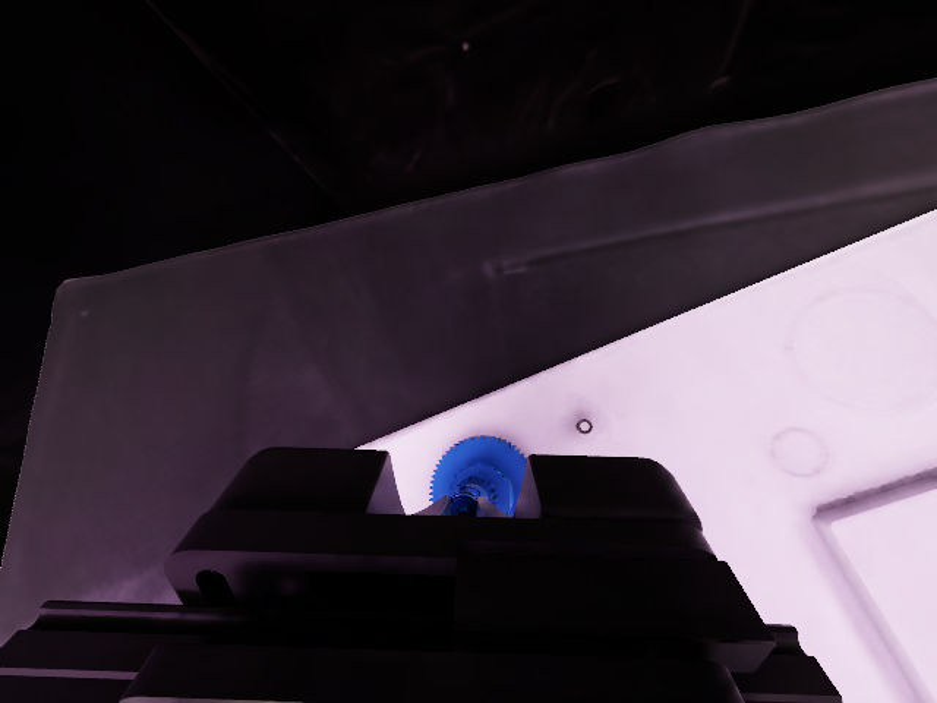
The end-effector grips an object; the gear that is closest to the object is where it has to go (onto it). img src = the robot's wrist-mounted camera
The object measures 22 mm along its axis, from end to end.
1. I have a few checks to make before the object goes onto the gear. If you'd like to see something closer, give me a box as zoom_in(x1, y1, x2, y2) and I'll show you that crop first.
zoom_in(380, 410, 530, 560)
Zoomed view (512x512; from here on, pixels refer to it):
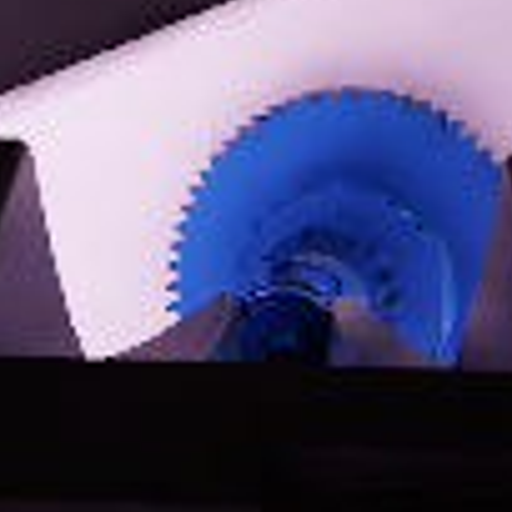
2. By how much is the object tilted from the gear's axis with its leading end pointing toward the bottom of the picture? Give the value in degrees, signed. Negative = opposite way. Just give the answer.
3.8
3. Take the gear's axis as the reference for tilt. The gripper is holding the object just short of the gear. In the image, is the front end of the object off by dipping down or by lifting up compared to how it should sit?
down
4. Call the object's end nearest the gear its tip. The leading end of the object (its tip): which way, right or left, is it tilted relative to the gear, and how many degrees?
Left, 13.2°
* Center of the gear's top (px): (300, 322)
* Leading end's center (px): (286, 335)
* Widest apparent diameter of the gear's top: 122 px
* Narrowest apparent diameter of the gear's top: 108 px
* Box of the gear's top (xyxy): [246, 261, 354, 383]
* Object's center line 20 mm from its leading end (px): (283, 355)
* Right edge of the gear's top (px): (356, 324)
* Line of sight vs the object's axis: 6.1 degrees
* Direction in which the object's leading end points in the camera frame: [0.01, 0.29, 0.96]
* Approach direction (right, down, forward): [0.24, 0.22, 0.95]
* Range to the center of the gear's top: 18.6 cm
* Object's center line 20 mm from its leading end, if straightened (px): (243, 366)
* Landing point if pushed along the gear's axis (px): (299, 325)
